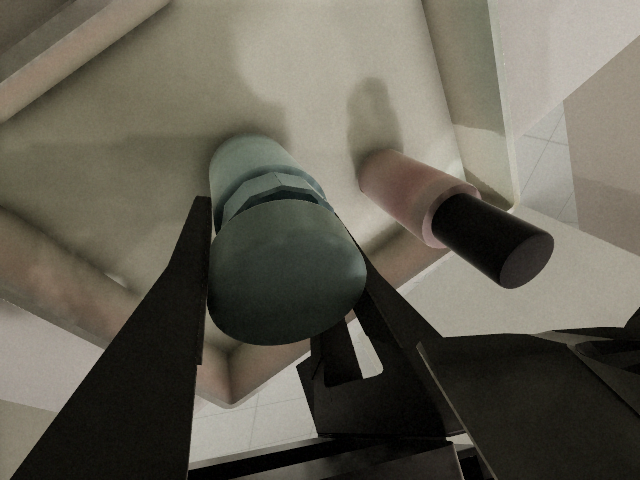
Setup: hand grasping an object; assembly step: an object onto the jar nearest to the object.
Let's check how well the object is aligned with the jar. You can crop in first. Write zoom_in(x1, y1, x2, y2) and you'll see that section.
zoom_in(160, 150, 400, 390)
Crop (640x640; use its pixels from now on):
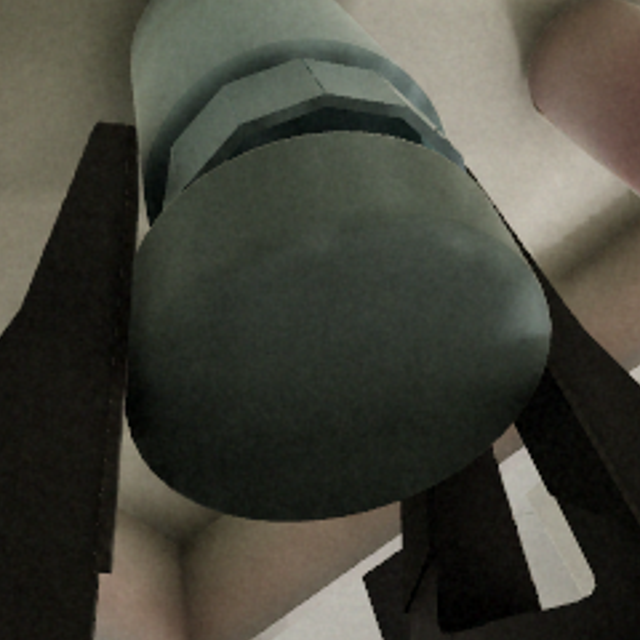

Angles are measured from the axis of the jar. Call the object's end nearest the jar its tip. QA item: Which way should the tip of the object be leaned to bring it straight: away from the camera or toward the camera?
The tip should be leaned 7° away from the camera.

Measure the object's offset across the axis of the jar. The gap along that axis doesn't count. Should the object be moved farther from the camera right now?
No

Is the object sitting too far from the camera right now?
Yes

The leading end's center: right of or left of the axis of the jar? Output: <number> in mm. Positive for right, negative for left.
-3.0

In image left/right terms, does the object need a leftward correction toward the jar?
No

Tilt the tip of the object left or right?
Left

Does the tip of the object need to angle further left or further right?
Further left
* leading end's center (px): x=324, y=290
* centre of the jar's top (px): x=332, y=243
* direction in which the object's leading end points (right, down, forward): [-0.29, -0.60, 0.75]
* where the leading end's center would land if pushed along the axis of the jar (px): x=314, y=268
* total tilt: 8 deg
